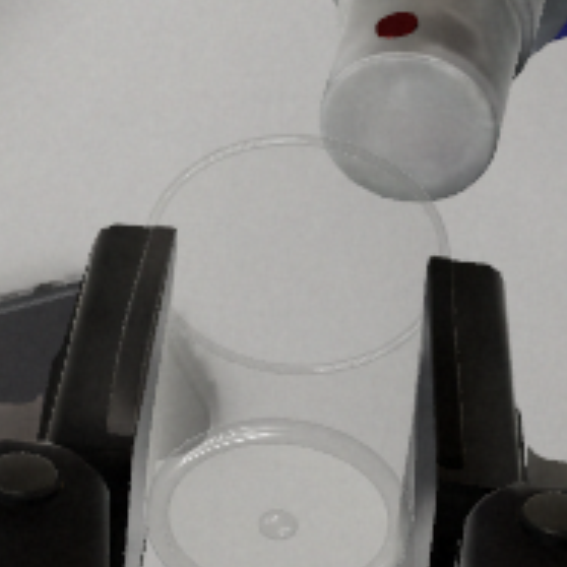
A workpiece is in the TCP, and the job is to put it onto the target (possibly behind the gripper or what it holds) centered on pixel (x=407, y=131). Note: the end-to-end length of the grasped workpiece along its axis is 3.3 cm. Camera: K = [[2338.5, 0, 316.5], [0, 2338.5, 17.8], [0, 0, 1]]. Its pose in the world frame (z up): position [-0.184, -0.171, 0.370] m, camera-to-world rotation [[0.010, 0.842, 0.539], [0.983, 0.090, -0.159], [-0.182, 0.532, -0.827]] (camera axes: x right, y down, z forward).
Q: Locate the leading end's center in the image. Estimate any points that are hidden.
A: [296, 255]
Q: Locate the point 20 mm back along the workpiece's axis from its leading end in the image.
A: [285, 410]
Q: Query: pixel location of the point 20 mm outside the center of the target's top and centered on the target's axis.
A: [373, 261]
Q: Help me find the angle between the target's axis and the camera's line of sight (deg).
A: 36
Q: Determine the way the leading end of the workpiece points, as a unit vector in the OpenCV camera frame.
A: [0.04, -0.55, 0.83]
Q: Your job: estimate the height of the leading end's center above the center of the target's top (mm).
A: 18
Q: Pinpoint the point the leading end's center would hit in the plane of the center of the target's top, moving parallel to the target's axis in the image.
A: [333, 137]
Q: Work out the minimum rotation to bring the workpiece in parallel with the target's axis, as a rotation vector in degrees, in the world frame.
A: [8, -1, 0]
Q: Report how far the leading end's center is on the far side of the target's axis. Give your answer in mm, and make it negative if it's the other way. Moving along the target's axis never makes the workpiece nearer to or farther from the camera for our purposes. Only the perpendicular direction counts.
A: 3
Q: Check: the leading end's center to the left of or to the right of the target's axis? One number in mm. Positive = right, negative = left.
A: -7
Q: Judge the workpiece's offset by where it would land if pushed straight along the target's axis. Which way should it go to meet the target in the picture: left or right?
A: Right
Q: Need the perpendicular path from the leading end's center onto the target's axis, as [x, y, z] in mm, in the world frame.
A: [-1.6, 7.2, 0.0]
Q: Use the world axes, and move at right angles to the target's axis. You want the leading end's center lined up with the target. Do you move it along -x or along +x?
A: -x
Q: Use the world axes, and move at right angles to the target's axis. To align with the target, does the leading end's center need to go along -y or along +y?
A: +y
